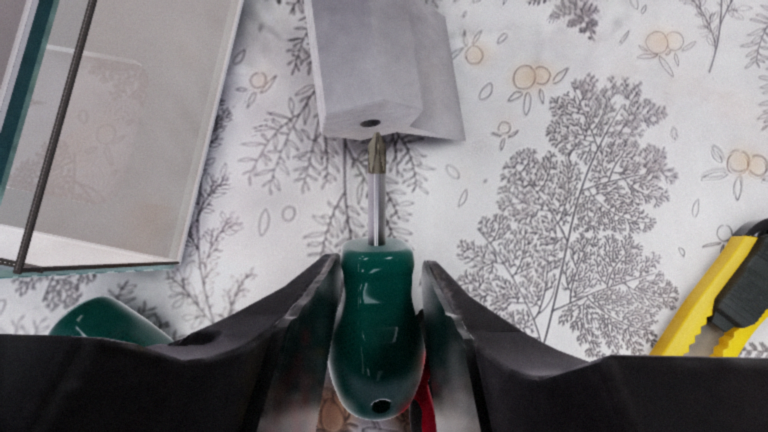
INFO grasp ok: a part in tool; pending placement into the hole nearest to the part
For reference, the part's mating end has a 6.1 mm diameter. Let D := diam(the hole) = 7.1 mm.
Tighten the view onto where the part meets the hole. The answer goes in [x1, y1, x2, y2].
[310, 60, 450, 200]
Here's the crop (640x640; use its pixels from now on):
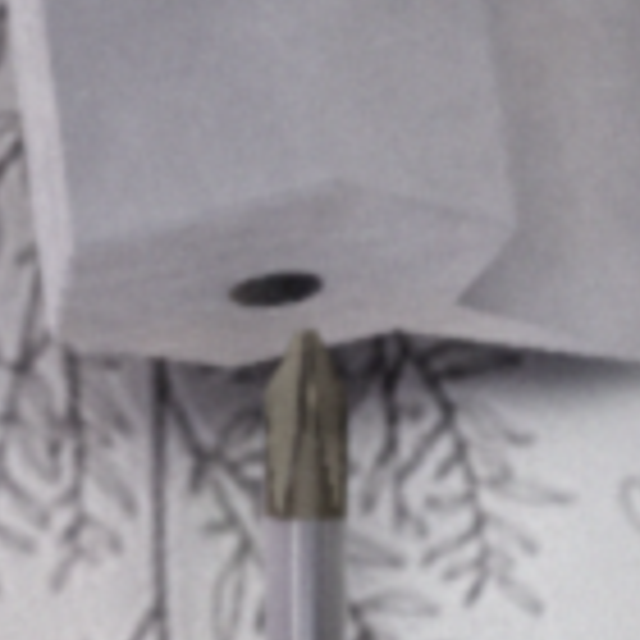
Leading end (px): (306,330)
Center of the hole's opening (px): (276,290)
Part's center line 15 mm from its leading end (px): (305,540)
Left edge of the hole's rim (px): (228,297)
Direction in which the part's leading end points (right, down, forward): [0.01, -0.98, -0.18]
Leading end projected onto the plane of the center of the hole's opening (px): (298,271)
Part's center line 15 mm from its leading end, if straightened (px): (336,534)
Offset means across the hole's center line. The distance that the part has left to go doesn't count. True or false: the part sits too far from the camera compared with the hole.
False
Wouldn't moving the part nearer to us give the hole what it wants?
No
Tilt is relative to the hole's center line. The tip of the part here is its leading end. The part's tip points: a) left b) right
b
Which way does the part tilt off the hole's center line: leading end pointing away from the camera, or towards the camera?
Towards
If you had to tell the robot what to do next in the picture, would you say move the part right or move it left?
I'd say move it left.
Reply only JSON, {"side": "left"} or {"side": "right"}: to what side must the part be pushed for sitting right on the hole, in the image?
{"side": "left"}
